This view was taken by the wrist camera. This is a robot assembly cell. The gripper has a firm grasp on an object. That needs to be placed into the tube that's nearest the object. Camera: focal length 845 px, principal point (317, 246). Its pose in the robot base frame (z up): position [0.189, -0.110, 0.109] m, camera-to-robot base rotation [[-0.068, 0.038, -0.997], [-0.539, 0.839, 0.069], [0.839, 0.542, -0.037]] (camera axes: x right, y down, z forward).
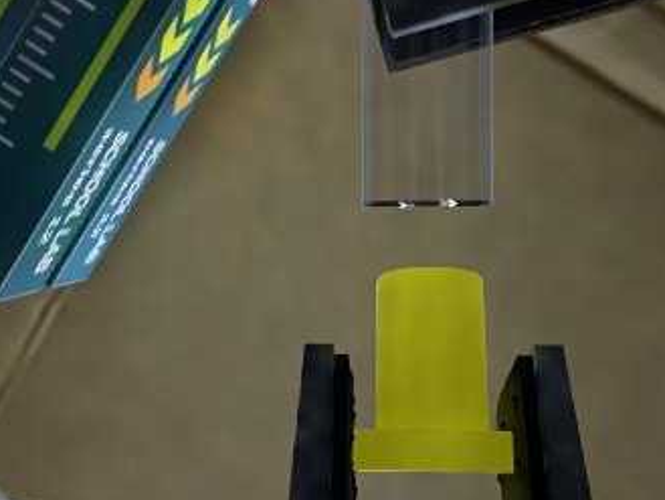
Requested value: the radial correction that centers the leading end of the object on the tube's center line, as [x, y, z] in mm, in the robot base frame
[5.3, 0.4, -0.6]
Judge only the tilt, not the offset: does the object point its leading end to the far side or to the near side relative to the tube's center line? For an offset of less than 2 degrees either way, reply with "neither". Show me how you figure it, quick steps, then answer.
If it were straight, the object would be seen about 94° from end-on
It's seen about 77° from end-on
Its rear end leans 94 - 77 = 17° to the near side, so its leading end points to the far side
So: Far side
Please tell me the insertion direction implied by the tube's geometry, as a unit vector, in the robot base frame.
[0.00, -0.84, -0.55]
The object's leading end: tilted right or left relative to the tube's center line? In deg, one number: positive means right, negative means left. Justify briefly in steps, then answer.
Leading end at (429, 278)
20 mm back along its center line: (431, 411)
If it were straight, that would be at (429, 408)
The difference has a component of 2.4 px right
At about 6.72 px/mm, that's 2.4 / 6.72 = 0.4 mm
Its rear end leans asin(0.4 / 20) = 1° that way, so its leading end points left
So: -1
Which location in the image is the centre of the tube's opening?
(426, 206)
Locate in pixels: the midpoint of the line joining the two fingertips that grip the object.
(427, 382)
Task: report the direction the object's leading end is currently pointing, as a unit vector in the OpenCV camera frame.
[0.01, -0.97, 0.26]
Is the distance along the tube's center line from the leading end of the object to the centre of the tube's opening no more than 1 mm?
No
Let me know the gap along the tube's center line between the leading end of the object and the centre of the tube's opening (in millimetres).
10.9 mm
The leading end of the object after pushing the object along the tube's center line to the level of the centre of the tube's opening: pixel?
(429, 206)
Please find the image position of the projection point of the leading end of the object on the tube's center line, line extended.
(426, 281)
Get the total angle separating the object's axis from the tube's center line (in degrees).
17 degrees
